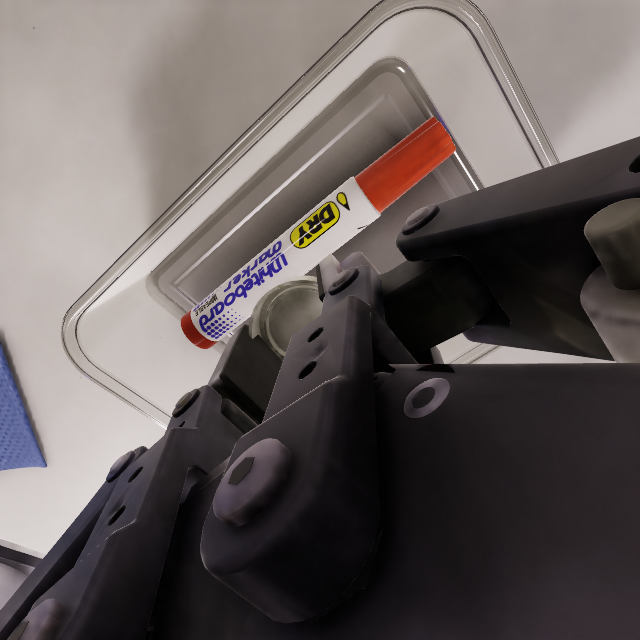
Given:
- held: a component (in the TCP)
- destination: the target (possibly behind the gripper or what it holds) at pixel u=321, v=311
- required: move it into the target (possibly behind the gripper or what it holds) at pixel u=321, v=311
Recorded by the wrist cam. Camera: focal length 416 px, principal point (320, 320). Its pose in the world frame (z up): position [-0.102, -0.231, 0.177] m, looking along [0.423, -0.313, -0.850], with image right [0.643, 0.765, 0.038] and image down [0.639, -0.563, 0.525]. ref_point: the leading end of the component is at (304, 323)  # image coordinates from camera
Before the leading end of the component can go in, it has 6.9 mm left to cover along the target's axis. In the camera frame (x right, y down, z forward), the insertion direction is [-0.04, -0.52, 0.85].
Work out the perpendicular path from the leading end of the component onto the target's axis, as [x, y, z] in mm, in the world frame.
[3.4, 4.7, 0.0]
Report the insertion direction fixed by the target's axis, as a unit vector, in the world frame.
[0.00, 0.00, -1.00]
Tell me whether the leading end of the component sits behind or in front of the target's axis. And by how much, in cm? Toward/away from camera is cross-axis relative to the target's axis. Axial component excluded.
0.02 cm behind
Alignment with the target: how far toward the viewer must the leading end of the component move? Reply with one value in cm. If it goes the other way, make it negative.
0.02
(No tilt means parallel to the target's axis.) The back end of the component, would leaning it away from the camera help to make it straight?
Yes
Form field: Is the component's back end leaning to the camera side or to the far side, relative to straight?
The back end leans 16° to the camera side.
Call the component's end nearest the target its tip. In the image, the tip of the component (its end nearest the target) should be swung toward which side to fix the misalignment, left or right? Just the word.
left
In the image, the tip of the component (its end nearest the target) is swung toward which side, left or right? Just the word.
right
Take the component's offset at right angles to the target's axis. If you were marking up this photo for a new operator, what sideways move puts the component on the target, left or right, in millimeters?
Right, 5.8 mm
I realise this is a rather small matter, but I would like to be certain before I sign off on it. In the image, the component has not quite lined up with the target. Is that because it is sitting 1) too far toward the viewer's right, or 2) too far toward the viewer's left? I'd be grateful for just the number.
2
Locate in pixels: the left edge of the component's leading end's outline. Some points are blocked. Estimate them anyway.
(256, 325)
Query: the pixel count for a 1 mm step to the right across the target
2.9
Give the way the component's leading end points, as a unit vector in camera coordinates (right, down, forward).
[0.03, -0.27, 0.96]
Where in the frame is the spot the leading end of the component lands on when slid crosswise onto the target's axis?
(322, 322)
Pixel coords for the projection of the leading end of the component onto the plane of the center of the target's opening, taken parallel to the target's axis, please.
(304, 312)
